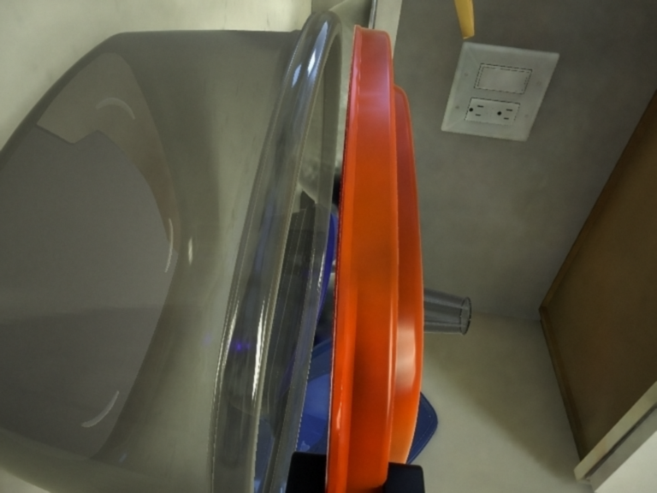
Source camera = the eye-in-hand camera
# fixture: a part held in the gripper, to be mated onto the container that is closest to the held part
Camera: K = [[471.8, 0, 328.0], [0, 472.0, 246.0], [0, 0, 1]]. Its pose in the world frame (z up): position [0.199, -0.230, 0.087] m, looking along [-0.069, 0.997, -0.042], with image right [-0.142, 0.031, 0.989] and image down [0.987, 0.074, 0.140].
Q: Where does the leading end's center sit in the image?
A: [333, 300]

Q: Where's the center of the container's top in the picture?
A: [308, 300]

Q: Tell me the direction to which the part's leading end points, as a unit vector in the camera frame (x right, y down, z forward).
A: [-1.00, -0.06, 0.02]

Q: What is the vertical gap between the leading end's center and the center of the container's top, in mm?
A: 9 mm

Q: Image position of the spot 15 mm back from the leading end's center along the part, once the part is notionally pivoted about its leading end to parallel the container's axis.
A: [375, 306]

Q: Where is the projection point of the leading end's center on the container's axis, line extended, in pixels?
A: [333, 303]

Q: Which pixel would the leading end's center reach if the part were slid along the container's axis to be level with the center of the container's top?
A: [309, 297]

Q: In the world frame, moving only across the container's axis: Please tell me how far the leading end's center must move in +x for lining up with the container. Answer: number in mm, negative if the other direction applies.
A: 1

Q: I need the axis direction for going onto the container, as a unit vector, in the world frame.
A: [0.00, 0.00, -1.00]

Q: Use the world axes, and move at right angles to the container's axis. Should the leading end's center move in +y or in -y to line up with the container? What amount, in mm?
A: Unclear from this view: somewhere between 3 mm -y and 15 mm +y. A closer look or another angle would help.

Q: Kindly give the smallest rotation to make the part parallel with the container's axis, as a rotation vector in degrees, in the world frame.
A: [1, 5, 0]

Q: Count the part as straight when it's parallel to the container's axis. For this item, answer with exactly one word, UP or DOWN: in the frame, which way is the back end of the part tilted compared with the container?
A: UP

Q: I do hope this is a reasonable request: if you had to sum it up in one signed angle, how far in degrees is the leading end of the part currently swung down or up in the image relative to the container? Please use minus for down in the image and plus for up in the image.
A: -5°

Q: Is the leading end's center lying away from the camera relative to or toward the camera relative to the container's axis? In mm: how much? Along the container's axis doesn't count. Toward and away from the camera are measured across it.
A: Can't tell exactly from this view: somewhere between 5 mm toward and 18 mm away. A closer look or another angle would help.

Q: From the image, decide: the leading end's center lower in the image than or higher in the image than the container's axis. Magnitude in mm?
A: Higher, 1 mm

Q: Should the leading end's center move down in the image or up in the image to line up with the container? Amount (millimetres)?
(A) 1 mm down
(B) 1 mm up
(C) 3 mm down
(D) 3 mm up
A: A

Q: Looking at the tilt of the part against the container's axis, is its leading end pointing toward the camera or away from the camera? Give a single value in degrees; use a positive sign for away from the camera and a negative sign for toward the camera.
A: -1

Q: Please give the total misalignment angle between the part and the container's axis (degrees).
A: 5°
